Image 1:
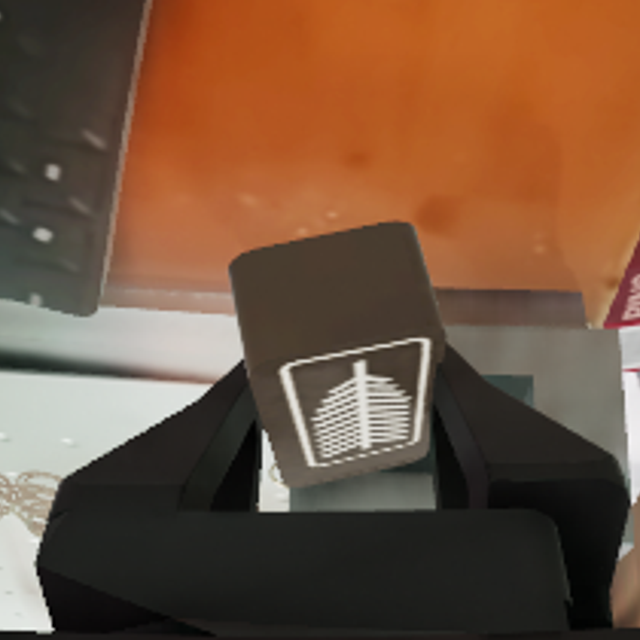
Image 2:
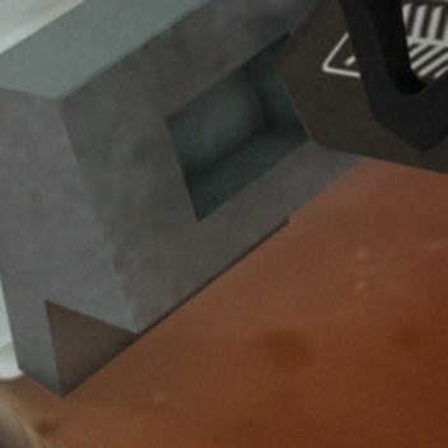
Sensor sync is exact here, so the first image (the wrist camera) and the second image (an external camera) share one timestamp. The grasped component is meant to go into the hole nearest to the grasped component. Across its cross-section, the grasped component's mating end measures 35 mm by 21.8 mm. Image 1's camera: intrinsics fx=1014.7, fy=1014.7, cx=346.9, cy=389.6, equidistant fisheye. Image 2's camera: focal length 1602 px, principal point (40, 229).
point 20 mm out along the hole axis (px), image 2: (311, 139)
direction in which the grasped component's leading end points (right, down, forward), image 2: [-0.62, -0.18, 0.76]
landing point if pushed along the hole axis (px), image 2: (319, 53)
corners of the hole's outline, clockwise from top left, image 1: (377, 372), (533, 375), (537, 475), (375, 473)
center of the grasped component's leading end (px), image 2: (325, 54)

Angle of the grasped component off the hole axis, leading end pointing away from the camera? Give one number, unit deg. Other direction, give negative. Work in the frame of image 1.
0
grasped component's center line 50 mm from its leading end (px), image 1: (335, 349)
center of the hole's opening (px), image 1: (456, 423)
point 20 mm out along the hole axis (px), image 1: (462, 394)
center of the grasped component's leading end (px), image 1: (346, 433)

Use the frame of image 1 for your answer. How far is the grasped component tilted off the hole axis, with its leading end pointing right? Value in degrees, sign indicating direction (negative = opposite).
1
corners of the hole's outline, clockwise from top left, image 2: (164, 118), (288, 31), (316, 133), (197, 222)
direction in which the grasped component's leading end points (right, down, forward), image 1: [0.04, 0.37, 0.93]
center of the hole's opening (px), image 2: (243, 126)
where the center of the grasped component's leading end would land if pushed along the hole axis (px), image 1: (346, 435)
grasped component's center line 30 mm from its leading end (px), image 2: (434, 69)

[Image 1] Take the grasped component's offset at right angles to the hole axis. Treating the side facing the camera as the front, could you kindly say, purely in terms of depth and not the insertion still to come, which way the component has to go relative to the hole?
Toward the back

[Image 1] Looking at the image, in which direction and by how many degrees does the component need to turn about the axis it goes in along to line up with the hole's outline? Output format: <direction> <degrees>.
clockwise 14
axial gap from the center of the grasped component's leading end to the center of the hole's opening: 1.8 mm
